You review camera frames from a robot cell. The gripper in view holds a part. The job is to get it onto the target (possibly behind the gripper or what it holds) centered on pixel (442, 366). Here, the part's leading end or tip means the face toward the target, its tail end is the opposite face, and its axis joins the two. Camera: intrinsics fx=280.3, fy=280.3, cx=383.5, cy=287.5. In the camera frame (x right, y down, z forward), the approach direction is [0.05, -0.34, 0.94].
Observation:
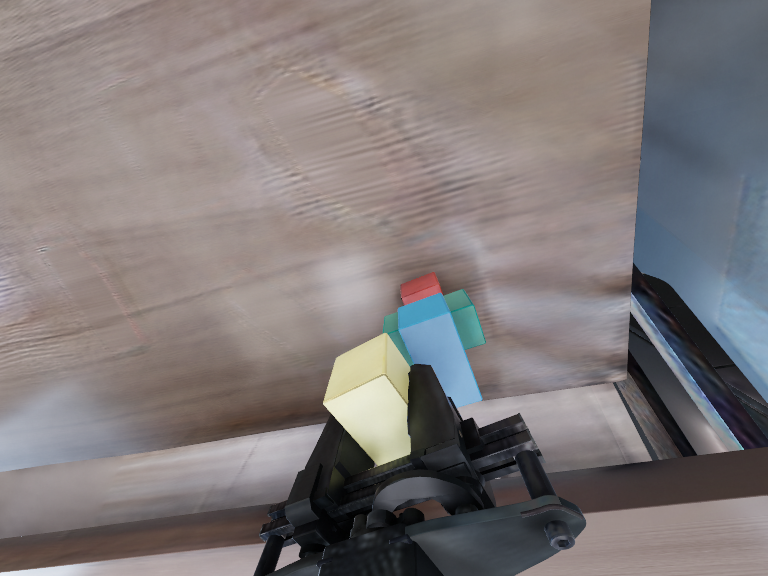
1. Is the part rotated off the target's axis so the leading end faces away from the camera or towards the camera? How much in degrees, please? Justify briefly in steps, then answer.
Leading end at (393, 389)
20 mm back along its center line: (393, 422)
If it were straight, that would be at (392, 421)
The difference has a component of 1.7 px away from the camera
At about 1.82 px/mm, that's 1.7 / 1.82 = 0.9 mm
Its tail end leans asin(0.9 / 20) = 3° that way, so its leading end points towards the camera
So: 3 degrees towards
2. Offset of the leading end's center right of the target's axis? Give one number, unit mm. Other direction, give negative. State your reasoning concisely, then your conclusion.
Leading end at (393, 389), target at (442, 366)
Gap along the axis ≈ 16.2 mm
Pushed straight on, it lands at (393, 369)
Its miss has a component of 49.0 px left
Scale that way ≈ 1.84 px/mm
Offset = 49.0 / 1.84 = 26.6 mm
So: -26.6
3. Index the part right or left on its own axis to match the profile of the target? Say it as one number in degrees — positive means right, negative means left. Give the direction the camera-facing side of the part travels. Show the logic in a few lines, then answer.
Across its leading end, its midline runs from (369, 400) to (418, 377)
Matched to the target, that would run from (367, 397) to (419, 380)
So it's rolled about 8° left
So: +8
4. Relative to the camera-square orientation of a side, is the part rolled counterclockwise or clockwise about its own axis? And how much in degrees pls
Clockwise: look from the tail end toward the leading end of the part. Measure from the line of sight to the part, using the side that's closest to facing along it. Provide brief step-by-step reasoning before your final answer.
Across its leading end, its midline runs from (369, 400) to (418, 377)
Square to the camera, that would run from (364, 389) to (421, 388)
So it's rolled about 29° counterclockwise
So: 29 degrees counterclockwise
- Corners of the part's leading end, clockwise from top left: (334, 357), (386, 330), (445, 418), (398, 437)
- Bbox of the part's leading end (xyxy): [334, 330, 445, 437]
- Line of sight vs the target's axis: 37 degrees
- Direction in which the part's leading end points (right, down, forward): [0.01, -0.39, 0.92]
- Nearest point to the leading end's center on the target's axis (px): (447, 386)
